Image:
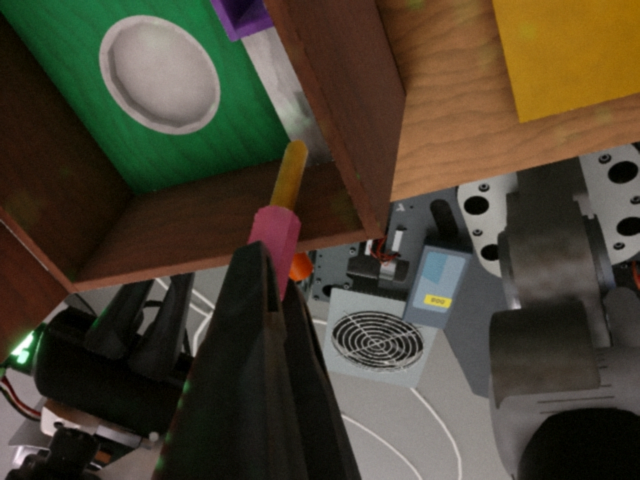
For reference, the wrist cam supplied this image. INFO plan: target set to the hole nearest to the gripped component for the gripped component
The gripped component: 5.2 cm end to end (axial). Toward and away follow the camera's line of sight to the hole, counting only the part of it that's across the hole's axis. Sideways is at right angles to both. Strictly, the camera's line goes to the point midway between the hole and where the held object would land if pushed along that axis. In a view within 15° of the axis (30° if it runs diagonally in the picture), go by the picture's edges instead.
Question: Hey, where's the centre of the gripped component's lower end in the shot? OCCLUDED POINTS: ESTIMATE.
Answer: (298, 143)

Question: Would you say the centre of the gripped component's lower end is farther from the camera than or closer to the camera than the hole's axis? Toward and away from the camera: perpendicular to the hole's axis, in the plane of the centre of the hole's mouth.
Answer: farther

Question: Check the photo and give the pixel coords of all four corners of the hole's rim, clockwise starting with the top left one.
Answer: (294, 92), (321, 84), (332, 110), (306, 117)

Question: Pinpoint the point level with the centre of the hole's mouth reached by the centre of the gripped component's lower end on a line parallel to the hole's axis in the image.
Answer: (304, 129)

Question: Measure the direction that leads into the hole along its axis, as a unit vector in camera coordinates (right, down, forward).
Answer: [0.19, -0.66, 0.73]

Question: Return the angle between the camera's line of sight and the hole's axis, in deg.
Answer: 30

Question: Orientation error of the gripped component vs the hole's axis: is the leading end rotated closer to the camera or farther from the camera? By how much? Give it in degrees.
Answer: 7° closer

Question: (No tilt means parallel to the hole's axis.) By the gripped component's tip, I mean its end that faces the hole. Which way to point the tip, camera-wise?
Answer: Away from the camera.

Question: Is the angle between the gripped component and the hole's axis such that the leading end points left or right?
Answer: left

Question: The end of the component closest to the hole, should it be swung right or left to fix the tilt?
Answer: It should be swung right.

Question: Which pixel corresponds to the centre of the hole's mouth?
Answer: (313, 101)

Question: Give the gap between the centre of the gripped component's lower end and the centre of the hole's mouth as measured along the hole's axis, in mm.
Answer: 7.8

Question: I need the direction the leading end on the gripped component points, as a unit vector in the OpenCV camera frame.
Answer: [0.15, -0.77, 0.62]

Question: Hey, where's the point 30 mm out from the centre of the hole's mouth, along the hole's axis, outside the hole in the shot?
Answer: (289, 160)

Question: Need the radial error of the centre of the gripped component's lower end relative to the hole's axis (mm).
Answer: 9.6
